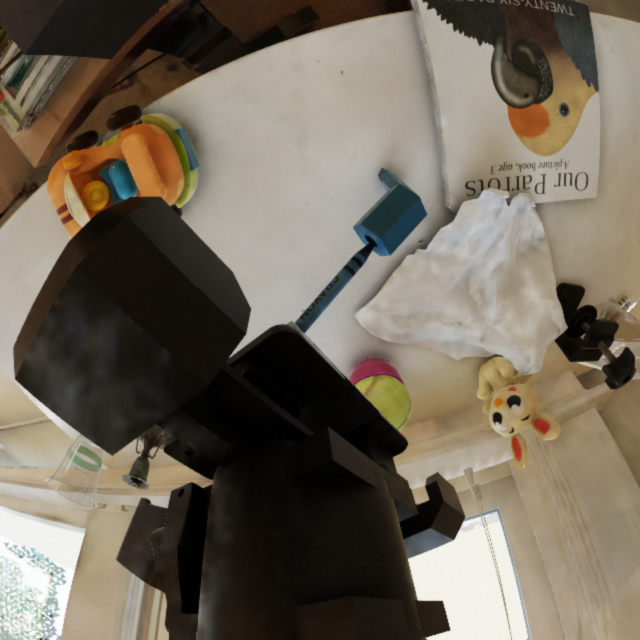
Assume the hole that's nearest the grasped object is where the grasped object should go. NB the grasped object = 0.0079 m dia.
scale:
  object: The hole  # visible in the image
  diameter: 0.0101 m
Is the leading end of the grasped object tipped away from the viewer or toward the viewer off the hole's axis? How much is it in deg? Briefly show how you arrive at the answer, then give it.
If it were straight, the grasped object would be seen about 72° from end-on
It's seen about 61° from end-on
Its rear end leans 72 - 61 = 11° toward the viewer, so its leading end points away from the viewer
Answer: Away, 11°

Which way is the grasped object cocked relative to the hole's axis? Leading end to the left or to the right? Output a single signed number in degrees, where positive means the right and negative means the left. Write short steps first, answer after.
Leading end at [372, 243]
50 mm back along its center line: [319, 304]
If it were straight, that would be at [316, 305]
The difference has a component of 2.3 px to the right
At about 1.78 px/mm, that's 2.3 / 1.78 = 1.3 mm
Its rear end leans asin(1.3 / 50) = 1° that way, so its leading end points to the left
Answer: -1
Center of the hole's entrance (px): [370, 241]
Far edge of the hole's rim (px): [369, 242]
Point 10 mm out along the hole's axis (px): [360, 252]
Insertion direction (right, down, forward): [0.67, -0.74, 0.03]

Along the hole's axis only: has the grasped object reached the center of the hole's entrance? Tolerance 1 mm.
Yes
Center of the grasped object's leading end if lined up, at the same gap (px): [370, 241]
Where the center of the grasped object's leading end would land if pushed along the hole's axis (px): [373, 243]
